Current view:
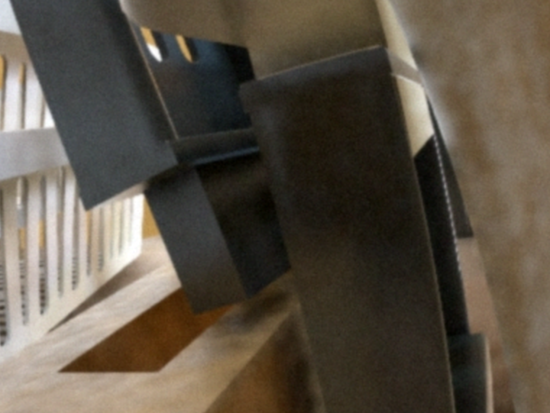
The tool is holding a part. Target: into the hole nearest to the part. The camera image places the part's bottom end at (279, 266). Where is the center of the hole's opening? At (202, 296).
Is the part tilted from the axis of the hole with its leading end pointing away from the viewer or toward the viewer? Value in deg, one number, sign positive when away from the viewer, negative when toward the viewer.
-7
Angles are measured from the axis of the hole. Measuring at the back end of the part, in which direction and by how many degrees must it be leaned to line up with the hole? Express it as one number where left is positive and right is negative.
-9°
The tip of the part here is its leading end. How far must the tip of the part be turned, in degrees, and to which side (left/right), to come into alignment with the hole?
9 degrees, left
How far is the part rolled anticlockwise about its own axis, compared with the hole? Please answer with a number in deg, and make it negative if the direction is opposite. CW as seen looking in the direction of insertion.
-4
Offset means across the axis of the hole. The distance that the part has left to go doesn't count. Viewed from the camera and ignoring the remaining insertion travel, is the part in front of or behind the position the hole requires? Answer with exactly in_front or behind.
in_front
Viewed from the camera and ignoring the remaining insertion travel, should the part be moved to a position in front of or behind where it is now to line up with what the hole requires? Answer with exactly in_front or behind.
behind
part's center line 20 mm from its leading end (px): (232, 149)
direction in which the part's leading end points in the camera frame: [0.37, 0.91, 0.18]
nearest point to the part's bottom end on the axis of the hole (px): (198, 281)
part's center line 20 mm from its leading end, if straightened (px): (252, 142)
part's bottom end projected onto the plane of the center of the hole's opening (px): (282, 282)
